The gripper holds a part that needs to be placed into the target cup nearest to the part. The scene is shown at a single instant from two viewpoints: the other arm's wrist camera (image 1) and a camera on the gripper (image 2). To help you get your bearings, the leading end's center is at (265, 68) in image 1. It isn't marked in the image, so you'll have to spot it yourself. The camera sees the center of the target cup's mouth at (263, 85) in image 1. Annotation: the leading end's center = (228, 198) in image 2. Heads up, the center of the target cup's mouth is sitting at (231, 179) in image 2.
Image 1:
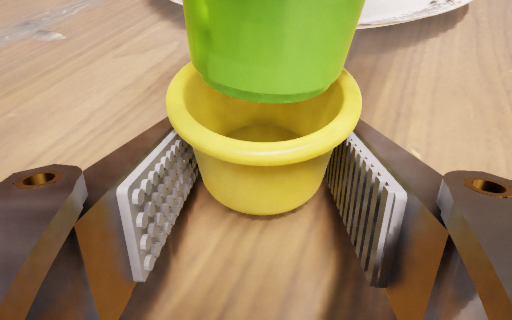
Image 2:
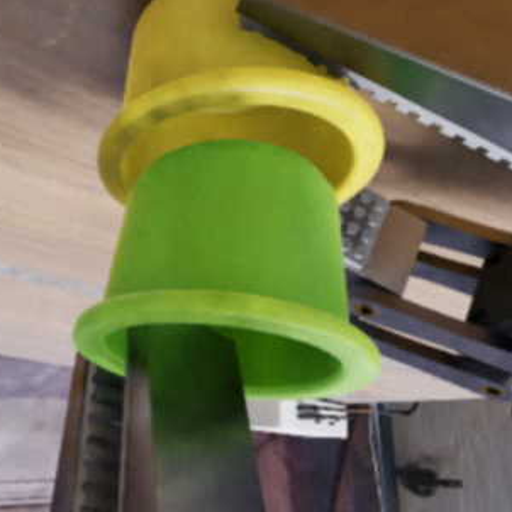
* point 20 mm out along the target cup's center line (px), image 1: (264, 11)
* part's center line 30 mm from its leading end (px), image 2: (217, 342)
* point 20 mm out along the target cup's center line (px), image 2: (231, 272)
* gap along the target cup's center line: 4.7 mm
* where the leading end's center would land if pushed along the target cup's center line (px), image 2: (228, 177)
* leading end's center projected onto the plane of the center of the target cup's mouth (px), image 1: (265, 84)
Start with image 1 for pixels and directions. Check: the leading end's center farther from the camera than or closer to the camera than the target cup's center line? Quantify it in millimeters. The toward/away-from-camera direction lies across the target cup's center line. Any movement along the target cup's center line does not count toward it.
farther, 0.7 mm
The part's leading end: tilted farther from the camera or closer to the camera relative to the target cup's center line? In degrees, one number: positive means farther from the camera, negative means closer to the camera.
-6
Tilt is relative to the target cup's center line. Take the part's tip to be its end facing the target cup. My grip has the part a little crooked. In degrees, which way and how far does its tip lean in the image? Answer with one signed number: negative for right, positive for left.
4°
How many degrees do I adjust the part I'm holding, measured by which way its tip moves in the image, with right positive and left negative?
4°
